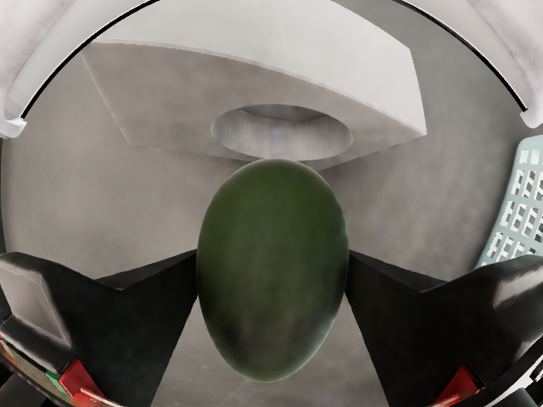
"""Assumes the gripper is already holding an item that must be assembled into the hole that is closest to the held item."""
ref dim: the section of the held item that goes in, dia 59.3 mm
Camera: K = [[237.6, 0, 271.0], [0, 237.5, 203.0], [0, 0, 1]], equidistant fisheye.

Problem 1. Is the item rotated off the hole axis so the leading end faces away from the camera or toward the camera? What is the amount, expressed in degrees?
1 degree away
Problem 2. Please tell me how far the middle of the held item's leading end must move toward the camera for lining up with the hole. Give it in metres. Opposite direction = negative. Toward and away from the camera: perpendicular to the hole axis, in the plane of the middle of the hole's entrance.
0.006
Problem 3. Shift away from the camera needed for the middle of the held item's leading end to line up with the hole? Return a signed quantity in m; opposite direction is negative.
-0.006
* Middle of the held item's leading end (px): [280, 161]
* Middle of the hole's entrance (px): [281, 139]
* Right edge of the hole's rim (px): [349, 147]
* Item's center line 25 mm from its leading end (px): [276, 216]
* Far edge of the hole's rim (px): [279, 160]
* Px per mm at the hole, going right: 2.3
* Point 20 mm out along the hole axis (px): [277, 184]
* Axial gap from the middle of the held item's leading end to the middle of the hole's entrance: 0.008 m
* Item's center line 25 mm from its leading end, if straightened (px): [276, 216]
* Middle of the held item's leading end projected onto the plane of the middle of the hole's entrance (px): [281, 144]
